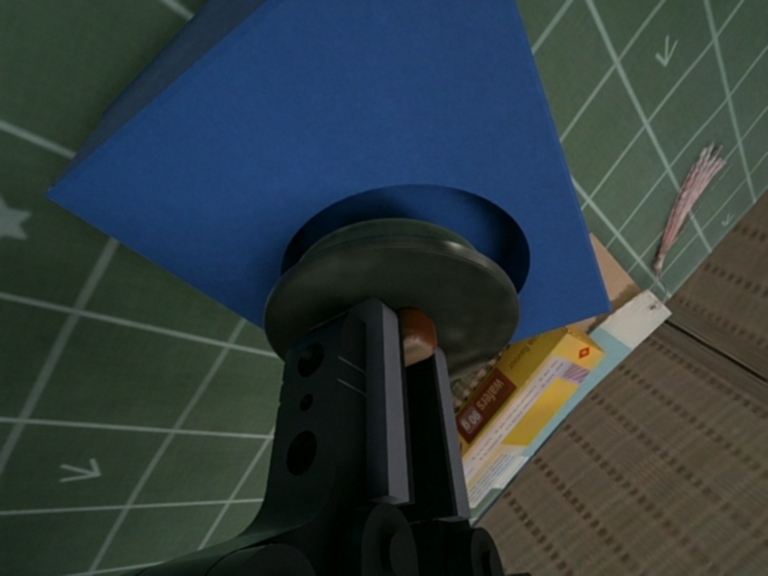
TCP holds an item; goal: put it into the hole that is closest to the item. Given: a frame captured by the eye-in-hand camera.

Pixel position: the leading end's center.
[389, 290]
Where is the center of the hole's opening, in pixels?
[405, 285]
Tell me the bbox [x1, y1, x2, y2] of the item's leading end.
[292, 216, 485, 341]
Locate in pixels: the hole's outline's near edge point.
[399, 184]
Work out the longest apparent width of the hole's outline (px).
249
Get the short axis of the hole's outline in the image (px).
162
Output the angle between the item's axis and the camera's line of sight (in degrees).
51
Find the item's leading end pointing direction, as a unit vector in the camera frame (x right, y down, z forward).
[-0.04, -0.77, 0.64]
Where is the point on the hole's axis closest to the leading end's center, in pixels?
[405, 289]
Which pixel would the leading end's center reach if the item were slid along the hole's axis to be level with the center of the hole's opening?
[389, 286]
